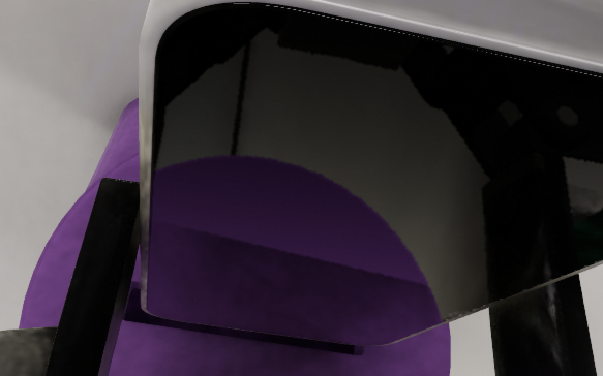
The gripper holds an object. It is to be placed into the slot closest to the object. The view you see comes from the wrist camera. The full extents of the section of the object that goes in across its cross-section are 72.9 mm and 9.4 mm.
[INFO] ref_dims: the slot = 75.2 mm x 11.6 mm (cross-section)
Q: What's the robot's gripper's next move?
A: Tilt the object's tail end 3° to the left, pivoting on its leading end. Shift the object 5.3 mm to the left. Then push it straight in.

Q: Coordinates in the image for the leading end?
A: (265, 317)

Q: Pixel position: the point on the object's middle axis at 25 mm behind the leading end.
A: (282, 300)

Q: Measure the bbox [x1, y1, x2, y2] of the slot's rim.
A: [119, 280, 365, 356]

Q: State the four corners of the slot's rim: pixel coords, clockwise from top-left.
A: (128, 280), (365, 317), (363, 356), (119, 319)

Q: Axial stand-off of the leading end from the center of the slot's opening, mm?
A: Can't tell exactly when looking along the axis: about 0 to 16 mm. A side view would help.

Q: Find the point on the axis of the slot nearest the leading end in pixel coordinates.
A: (248, 315)

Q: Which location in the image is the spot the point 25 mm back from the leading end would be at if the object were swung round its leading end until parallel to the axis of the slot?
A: (277, 303)

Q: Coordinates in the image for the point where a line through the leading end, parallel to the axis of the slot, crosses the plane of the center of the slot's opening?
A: (263, 320)

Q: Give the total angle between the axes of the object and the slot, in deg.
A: 4
